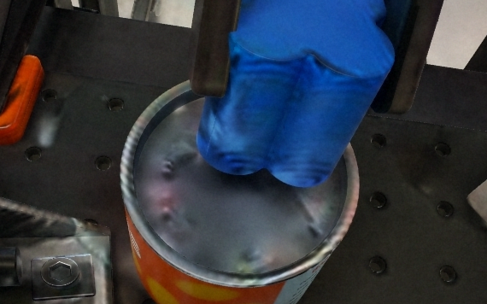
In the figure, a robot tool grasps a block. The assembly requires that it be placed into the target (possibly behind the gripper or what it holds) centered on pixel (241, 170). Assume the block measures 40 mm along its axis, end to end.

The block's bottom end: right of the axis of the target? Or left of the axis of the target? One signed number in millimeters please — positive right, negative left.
4.2
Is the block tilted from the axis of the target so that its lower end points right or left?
left
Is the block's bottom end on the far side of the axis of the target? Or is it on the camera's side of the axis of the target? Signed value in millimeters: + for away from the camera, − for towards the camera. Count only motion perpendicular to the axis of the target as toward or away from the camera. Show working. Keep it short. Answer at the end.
Lower end at x=267, y=126, target at x=241, y=170
Gap along the axis ≈ 5.9 mm
Pushed straight in, it lands at x=264, y=137
Its miss has a component of 37.5 px away from the camera
Scale that way ≈ 3.18 px/mm
Offset = 37.5 / 3.18 = 11.8 mm
So: 11.8
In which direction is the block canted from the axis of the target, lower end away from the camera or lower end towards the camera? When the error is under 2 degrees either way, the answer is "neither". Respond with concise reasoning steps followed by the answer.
Lower end at x=267, y=126
30 mm back along its center line: x=299, y=42
If it were straight, that would be at x=285, y=54
The difference has a component of 16.5 px away from the camera
At about 3.49 px/mm, that's 16.5 / 3.49 = 4.7 mm
Its upper end leans asin(4.7 / 30) = 9° that way, so its lower end points towards the camera
So: towards
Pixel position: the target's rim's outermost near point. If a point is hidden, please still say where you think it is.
x=218, y=270
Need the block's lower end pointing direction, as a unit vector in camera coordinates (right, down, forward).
[-0.20, 0.53, 0.82]
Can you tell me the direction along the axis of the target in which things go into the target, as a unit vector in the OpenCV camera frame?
[-0.08, 0.42, 0.90]
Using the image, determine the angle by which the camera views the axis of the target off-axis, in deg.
29
